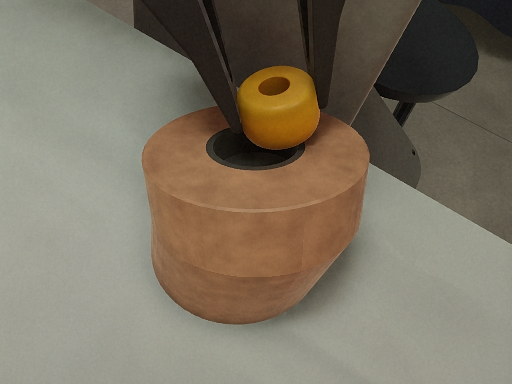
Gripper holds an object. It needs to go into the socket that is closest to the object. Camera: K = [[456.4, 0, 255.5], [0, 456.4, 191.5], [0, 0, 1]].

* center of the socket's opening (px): [255, 145]
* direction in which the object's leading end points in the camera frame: [0.19, 0.66, 0.73]
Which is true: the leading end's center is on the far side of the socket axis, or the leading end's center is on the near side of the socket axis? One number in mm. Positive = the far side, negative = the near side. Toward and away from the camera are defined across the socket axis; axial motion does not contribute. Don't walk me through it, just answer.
+7.2
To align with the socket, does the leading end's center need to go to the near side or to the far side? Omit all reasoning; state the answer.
near side
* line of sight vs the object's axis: 50 degrees
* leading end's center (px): [282, 127]
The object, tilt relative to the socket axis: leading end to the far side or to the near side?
far side
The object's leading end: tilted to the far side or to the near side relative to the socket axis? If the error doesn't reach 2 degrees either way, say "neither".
far side
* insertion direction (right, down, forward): [0.01, 0.83, 0.55]
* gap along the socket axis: 3.4 mm
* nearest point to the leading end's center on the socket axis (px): [255, 136]
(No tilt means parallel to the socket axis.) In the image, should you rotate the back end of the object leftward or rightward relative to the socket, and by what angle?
Rightward, 10°
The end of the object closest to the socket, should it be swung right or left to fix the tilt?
It should be swung left.
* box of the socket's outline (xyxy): [212, 126, 298, 166]
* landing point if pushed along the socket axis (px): [281, 136]
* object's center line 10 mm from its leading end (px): [277, 105]
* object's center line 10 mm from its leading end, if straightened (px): [282, 101]
